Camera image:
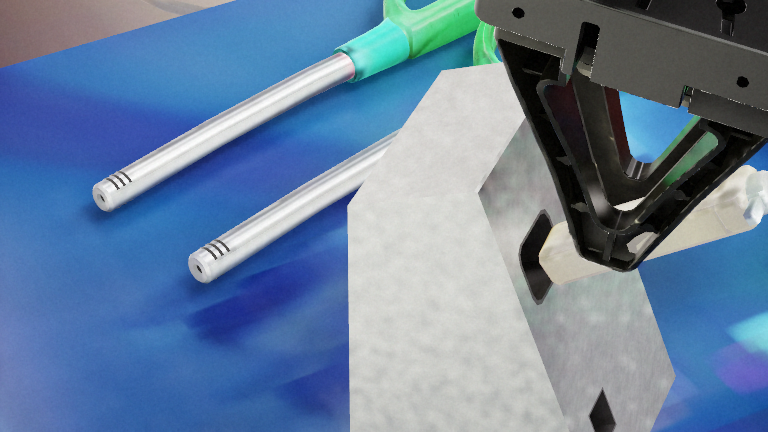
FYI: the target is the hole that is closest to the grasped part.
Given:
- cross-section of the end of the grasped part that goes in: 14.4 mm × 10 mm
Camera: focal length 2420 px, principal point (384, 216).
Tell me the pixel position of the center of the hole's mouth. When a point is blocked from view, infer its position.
(541, 256)

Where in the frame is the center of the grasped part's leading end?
(552, 256)

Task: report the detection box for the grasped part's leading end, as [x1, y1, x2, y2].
[533, 223, 571, 289]

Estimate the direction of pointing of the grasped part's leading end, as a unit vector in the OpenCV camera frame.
[-0.77, 0.26, 0.58]

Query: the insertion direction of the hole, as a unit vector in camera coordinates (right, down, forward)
[-0.87, 0.09, 0.49]

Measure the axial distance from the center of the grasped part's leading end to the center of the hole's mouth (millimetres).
2.8

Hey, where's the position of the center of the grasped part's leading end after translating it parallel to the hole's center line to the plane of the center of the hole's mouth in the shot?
(541, 257)

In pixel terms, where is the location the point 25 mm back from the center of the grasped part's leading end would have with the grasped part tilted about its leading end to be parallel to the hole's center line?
(650, 247)

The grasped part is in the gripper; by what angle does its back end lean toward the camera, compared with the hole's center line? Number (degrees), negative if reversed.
7

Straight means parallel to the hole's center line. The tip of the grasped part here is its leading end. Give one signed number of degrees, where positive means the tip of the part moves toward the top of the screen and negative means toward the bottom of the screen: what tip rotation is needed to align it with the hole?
10

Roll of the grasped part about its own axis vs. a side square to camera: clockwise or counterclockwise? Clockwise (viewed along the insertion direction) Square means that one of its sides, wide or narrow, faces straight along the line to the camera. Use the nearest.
counterclockwise
